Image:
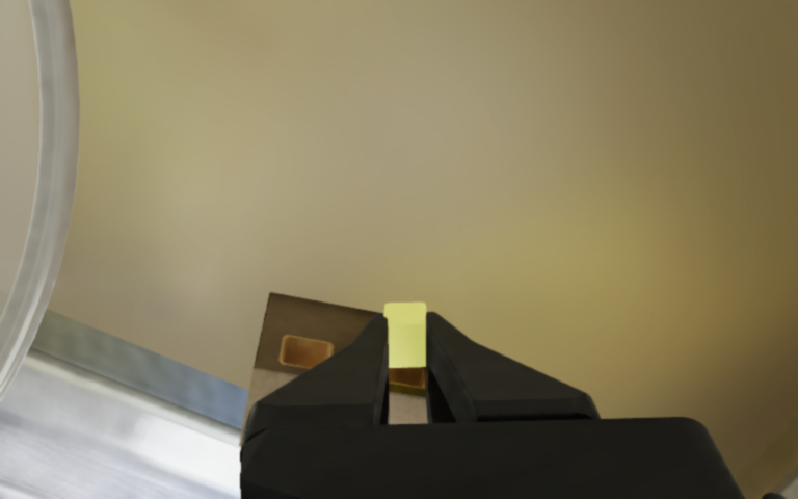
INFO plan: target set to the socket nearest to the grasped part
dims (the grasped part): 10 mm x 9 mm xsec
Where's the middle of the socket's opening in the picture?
(407, 371)
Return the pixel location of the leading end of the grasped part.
(407, 358)
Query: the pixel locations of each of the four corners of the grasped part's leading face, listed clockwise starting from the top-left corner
(387, 347), (427, 347), (427, 369), (386, 370)
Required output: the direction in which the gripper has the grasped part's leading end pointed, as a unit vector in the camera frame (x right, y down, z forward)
[0.05, 0.87, 0.49]
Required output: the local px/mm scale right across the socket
4.0
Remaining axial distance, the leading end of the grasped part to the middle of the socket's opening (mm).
7.0 mm
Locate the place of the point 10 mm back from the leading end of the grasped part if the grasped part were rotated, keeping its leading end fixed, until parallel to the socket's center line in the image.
(417, 325)
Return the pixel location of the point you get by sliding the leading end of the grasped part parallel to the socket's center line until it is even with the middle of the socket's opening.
(400, 380)
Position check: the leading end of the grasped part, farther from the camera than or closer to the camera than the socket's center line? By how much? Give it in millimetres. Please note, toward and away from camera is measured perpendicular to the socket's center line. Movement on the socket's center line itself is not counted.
Closer, 4.5 mm
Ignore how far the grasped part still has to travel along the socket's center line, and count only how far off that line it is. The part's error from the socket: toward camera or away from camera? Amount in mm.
Toward camera, 4.5 mm.
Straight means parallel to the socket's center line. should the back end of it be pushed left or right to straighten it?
right
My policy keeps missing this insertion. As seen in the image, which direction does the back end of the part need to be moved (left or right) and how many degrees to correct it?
Right, 16 degrees
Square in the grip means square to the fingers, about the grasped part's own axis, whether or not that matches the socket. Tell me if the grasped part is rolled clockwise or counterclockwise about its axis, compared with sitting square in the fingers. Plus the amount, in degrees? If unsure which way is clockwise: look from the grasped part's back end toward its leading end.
Clockwise, 4°
